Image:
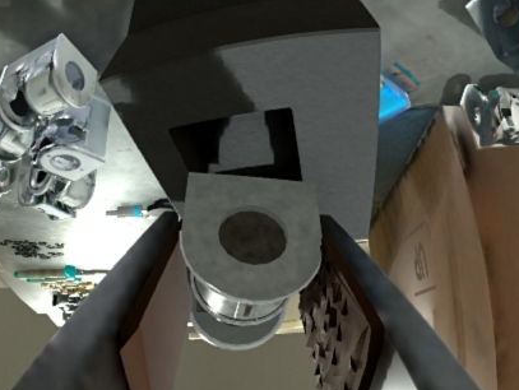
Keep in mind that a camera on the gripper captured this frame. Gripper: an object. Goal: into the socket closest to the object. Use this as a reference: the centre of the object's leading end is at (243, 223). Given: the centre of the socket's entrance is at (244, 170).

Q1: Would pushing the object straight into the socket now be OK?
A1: No. Twist the object 19.5° anticlockwise, as seen from its tail end. Then slide it straight in.
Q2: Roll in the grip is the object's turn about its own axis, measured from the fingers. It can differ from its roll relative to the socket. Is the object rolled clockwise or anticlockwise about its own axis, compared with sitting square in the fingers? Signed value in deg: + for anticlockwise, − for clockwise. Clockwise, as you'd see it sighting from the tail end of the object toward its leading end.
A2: -5.4
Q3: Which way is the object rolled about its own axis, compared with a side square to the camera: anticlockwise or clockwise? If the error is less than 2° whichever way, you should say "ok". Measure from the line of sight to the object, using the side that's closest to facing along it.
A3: clockwise
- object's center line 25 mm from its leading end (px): (242, 314)
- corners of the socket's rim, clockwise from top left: (167, 128), (291, 107), (306, 206), (211, 217)
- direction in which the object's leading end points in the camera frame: [0.02, -0.89, 0.45]
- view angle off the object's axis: 54.9°
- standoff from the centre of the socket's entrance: 1.95 cm
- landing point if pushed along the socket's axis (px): (245, 170)
